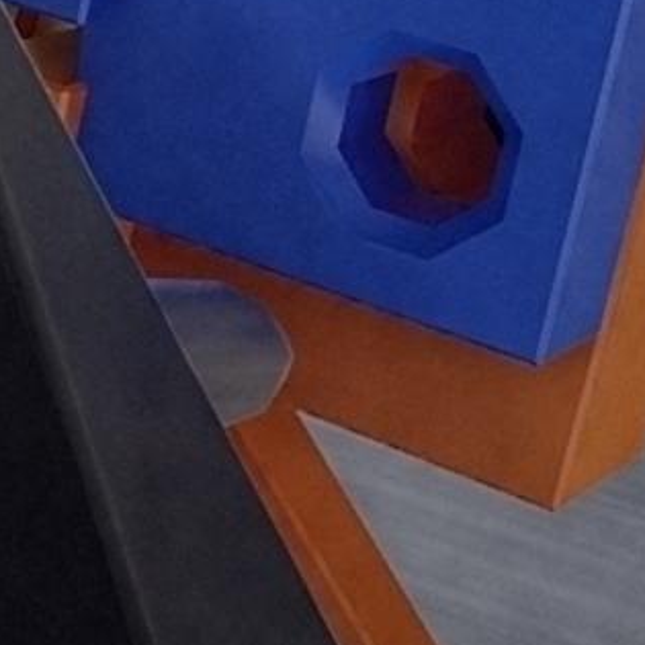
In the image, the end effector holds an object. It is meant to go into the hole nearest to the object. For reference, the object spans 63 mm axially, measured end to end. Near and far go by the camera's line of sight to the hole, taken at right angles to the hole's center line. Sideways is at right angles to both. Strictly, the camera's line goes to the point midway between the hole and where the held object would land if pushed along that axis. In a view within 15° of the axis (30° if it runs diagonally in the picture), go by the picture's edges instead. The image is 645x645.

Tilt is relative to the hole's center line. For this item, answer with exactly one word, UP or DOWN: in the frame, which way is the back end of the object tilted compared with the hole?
UP

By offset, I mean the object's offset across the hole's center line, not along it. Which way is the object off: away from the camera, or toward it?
away

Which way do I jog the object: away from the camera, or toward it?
toward

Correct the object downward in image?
No

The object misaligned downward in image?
Yes

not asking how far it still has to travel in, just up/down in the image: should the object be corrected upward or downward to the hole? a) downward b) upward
b
